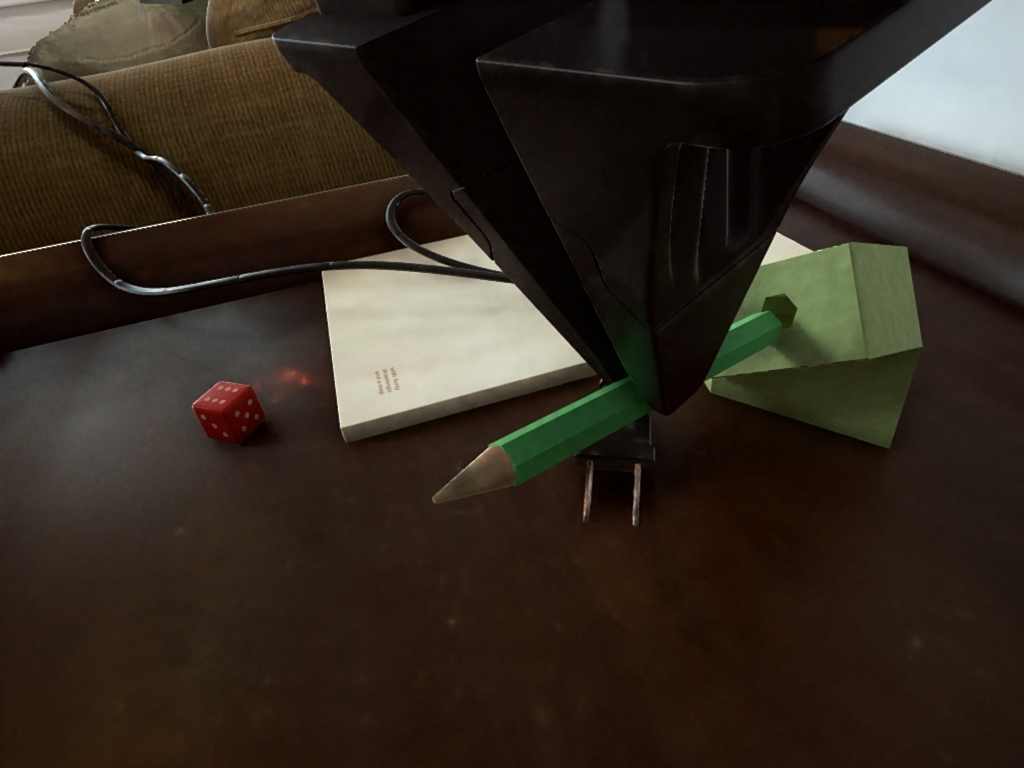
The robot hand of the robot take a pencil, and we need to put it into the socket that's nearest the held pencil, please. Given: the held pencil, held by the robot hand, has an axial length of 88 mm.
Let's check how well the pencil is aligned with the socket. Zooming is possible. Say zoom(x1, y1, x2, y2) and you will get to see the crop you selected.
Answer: zoom(710, 260, 820, 370)
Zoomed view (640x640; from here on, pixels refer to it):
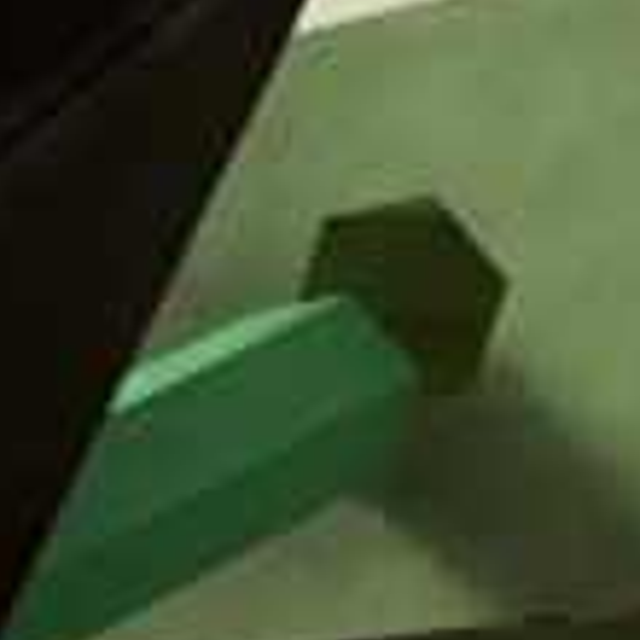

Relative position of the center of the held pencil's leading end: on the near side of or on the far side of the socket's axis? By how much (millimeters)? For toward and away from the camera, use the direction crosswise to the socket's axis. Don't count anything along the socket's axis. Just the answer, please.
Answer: Far side, 2 mm

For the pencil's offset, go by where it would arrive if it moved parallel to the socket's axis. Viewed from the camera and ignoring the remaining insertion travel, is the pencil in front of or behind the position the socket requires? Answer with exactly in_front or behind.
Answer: behind

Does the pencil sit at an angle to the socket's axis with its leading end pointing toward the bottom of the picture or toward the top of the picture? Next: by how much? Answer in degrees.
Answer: Up, 13 deg

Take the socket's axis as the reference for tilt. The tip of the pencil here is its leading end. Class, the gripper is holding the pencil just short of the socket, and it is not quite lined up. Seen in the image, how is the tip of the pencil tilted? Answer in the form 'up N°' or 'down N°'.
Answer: up 13°

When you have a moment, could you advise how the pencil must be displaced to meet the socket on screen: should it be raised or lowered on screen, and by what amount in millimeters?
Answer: Raised, 3 mm

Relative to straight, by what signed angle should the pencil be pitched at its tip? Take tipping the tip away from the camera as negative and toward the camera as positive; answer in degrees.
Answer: -6°

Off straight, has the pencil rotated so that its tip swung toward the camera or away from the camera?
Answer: Toward the camera

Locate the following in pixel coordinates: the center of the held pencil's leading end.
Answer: x=331, y=387

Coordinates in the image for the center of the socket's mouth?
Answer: x=396, y=303

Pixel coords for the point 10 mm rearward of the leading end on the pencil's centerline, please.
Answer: x=181, y=465

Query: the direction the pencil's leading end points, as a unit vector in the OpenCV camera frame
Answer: [0.77, -0.34, 0.55]

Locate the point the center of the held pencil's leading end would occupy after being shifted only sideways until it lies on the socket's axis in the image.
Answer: x=367, y=305

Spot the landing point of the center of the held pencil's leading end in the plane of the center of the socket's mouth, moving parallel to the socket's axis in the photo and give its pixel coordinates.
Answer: x=360, y=383

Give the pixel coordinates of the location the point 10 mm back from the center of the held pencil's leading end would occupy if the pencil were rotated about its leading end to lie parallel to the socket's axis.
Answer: x=198, y=401
